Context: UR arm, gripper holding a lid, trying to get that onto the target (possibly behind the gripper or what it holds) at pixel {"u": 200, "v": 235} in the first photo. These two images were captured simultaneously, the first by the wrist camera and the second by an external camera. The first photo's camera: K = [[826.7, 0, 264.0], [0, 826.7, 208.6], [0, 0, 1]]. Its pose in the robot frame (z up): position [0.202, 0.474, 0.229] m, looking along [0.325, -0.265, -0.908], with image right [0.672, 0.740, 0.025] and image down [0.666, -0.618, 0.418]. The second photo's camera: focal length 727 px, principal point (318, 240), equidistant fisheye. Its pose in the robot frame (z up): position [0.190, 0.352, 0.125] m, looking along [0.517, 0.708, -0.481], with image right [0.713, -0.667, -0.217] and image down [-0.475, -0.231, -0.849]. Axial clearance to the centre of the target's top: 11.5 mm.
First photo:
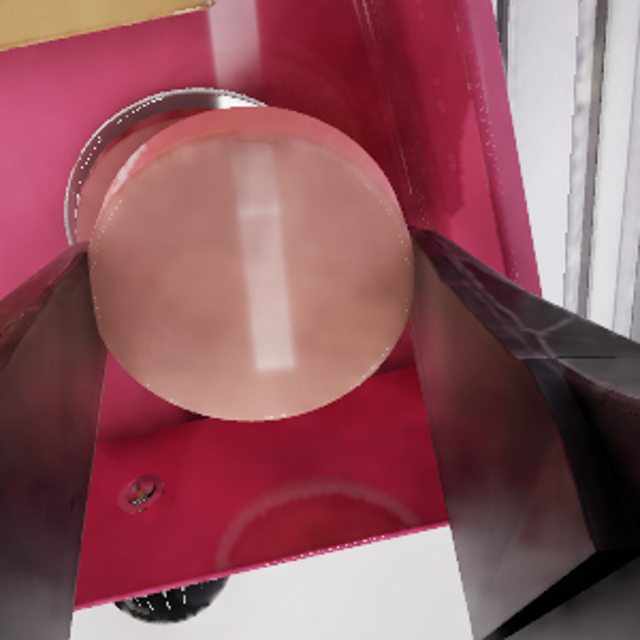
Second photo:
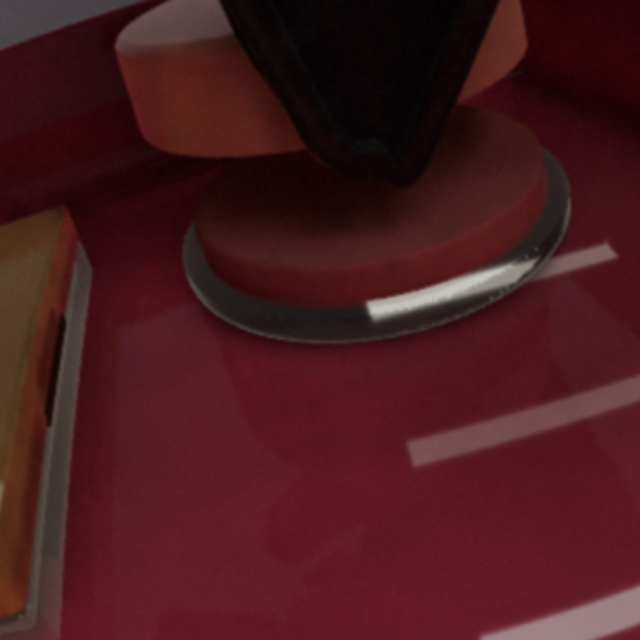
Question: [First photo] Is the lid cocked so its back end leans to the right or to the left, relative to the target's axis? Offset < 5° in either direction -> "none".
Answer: none
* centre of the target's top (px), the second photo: (364, 166)
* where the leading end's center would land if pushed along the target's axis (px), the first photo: (250, 225)
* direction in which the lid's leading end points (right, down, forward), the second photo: [0.23, 0.84, 0.49]
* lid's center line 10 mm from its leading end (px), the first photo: (251, 280)
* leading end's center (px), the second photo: (330, 69)
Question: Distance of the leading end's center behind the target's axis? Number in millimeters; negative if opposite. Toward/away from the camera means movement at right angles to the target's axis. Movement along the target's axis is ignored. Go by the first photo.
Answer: -2.5
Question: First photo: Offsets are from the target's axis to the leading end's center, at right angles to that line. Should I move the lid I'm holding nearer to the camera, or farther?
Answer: I should move it farther.
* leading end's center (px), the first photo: (251, 253)
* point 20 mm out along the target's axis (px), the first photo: (195, 287)
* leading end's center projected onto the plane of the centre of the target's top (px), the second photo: (346, 142)
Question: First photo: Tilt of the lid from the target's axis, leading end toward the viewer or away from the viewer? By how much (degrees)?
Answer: 1° away
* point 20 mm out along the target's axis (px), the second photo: (333, 25)
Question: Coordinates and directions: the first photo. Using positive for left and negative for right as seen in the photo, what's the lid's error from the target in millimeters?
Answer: -9.7 mm
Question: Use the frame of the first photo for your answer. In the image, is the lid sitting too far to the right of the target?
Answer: Yes
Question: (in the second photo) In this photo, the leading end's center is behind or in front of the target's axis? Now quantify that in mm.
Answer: 9.8 mm behind
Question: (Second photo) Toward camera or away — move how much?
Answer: 9.8 mm toward the camera.
